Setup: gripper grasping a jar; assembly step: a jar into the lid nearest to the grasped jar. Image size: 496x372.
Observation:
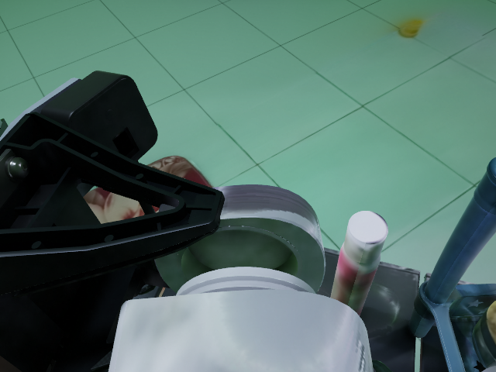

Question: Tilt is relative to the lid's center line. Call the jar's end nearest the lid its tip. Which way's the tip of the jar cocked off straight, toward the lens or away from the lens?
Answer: Toward
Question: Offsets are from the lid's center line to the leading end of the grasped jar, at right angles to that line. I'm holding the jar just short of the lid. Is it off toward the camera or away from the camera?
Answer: It's off toward the camera.
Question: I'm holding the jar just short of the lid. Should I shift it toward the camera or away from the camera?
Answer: I should shift it away from the camera.
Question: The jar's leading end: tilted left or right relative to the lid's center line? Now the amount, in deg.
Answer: 1.3° left
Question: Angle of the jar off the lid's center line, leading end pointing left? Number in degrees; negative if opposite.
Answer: 1.3
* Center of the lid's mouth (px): (239, 268)
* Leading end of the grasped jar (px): (246, 306)
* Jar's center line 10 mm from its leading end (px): (246, 345)
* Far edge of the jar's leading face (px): (244, 337)
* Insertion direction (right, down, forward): [0.03, -0.68, 0.73]
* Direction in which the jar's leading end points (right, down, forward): [0.01, -0.72, 0.70]
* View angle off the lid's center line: 54.1°
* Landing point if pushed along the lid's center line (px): (249, 230)
